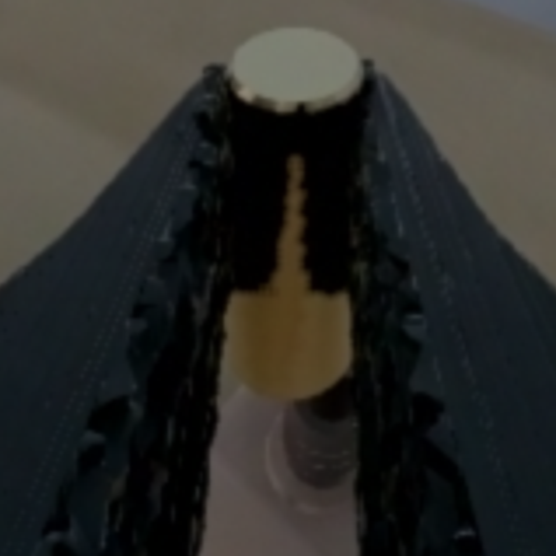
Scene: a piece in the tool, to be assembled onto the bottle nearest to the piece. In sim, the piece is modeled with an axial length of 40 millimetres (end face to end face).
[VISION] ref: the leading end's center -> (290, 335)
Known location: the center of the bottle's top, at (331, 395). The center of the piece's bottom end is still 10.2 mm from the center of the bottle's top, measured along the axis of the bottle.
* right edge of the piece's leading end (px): (355, 343)
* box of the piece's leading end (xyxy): [224, 280, 355, 399]
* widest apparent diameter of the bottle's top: 82 px
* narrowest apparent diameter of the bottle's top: 76 px
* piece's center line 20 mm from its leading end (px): (292, 207)
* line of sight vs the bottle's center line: 35.9°
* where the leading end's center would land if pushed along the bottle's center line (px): (282, 393)
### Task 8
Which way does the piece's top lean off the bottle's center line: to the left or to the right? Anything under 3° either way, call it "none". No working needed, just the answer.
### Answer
left
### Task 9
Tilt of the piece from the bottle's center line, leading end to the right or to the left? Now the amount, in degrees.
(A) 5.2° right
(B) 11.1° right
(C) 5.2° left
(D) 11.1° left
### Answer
A
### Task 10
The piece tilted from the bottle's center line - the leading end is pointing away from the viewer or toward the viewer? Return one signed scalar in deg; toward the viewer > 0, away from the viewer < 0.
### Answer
-0.6
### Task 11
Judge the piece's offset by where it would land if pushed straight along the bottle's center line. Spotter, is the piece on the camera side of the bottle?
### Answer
Yes
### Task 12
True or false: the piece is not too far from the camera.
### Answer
True
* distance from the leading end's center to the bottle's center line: 6.3 mm
